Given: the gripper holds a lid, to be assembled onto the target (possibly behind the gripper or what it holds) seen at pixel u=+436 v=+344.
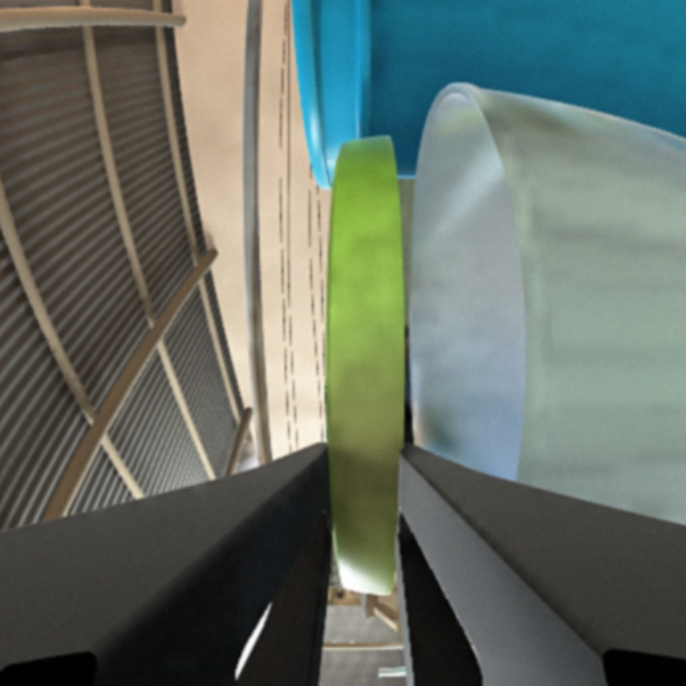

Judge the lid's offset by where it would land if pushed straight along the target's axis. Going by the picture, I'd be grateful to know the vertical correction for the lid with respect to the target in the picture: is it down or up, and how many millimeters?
Up, 6 mm
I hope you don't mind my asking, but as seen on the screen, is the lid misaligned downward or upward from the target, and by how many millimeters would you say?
Downward, 6 mm
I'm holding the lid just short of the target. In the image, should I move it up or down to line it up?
up
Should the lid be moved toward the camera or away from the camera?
toward the camera
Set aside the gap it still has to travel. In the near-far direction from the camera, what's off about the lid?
It's too far from the camera.
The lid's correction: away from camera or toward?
Toward the camera.
